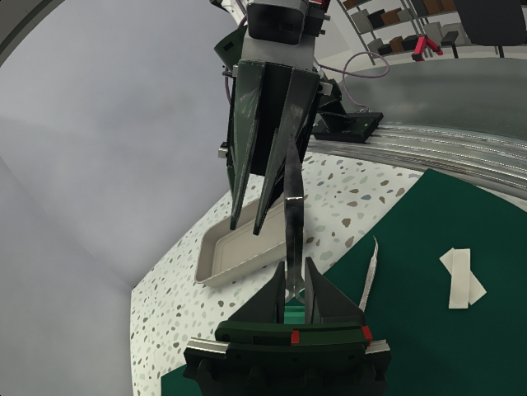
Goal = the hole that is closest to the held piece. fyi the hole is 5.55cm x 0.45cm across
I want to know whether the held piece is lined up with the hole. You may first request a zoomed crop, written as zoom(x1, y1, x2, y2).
zoom(150, 50, 460, 360)
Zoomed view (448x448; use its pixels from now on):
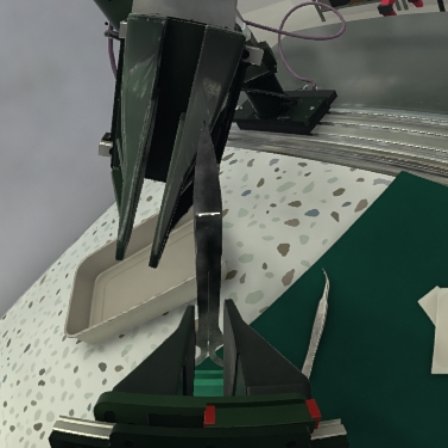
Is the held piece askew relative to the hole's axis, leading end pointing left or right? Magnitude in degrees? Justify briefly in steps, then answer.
Leading end at (208, 366)
50 mm back along its center line: (208, 305)
If it were straight, that would be at (209, 302)
The difference has a component of 0.9 px left
At about 1.98 px/mm, that's 0.9 / 1.98 = 0.5 mm
Its tail end leans asin(0.5 / 50) = 1° that way, so its leading end points right
Answer: Right, 1°
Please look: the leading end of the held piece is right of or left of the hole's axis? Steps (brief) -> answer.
Leading end at (208, 366), hole at (227, 376)
Gap along the axis ≈ 5.3 mm
Pushed straight in, it lands at (207, 372)
Its miss has a component of 19.9 px left
Scale that way ≈ 1.65 px/mm
Offset = 19.9 / 1.65 = 12.1 mm
Answer: Left
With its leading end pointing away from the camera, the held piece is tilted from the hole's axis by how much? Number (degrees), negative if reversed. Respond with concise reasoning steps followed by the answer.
Leading end at (208, 366)
50 mm back along its center line: (208, 305)
If it were straight, that would be at (209, 302)
The difference has a component of 2.8 px toward the camera
At about 1.22 px/mm, that's 2.8 / 1.22 = 2.3 mm
Its tail end leans asin(2.3 / 50) = 3° that way, so its leading end points away from the camera
Answer: 3
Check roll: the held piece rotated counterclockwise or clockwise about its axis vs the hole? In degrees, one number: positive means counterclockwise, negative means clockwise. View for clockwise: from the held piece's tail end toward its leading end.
-1
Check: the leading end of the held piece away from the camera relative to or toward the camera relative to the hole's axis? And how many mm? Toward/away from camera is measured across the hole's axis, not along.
Away, 2.4 mm
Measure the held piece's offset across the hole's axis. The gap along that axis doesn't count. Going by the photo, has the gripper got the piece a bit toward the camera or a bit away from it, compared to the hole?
A bit away from the camera, 2.4 mm.
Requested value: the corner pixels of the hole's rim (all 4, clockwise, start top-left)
(181, 373), (272, 371), (273, 376), (181, 379)
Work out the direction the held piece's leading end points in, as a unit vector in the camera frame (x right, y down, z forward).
[0.08, 0.90, 0.42]
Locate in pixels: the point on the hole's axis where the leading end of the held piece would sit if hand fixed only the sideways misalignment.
(228, 370)
